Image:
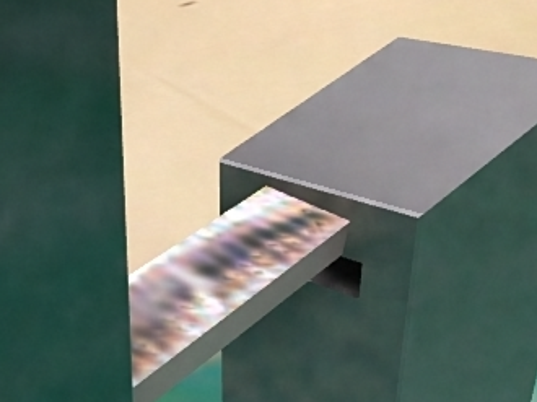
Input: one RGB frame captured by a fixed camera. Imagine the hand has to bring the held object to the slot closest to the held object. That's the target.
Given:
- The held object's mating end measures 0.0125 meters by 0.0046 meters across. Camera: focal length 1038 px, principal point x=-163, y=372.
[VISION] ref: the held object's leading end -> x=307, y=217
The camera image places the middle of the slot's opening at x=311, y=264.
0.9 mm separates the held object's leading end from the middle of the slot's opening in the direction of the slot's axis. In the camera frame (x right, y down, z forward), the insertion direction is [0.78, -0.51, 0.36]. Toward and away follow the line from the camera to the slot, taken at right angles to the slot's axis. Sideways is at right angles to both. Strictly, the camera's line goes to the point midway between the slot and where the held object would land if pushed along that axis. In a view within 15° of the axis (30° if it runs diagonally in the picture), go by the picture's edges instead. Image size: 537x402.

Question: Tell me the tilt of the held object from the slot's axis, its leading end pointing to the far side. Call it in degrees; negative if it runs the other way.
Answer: 6

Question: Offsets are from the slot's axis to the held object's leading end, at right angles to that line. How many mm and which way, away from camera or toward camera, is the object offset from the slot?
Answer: 5.6 mm toward the camera.

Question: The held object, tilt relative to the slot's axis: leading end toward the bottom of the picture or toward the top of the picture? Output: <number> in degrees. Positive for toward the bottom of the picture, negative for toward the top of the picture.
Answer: 1

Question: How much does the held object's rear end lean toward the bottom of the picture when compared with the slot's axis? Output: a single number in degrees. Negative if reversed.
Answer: -1

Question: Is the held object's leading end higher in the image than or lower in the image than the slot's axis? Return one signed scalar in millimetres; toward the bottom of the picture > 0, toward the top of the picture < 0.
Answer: -5.1

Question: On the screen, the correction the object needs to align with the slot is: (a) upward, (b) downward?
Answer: (b) downward

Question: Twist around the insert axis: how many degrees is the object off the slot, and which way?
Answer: 5°, clockwise

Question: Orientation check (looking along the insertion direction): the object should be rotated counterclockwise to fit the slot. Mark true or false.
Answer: True
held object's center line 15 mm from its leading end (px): x=236, y=266
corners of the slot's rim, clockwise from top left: x=266, y=232, x=362, y=263, x=359, y=299, x=265, y=266
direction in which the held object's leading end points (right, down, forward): [0.76, -0.46, 0.46]
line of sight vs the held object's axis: 38°
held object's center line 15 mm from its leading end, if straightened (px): x=229, y=274
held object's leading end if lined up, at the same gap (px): x=307, y=268
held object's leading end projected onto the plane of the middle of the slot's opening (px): x=311, y=213
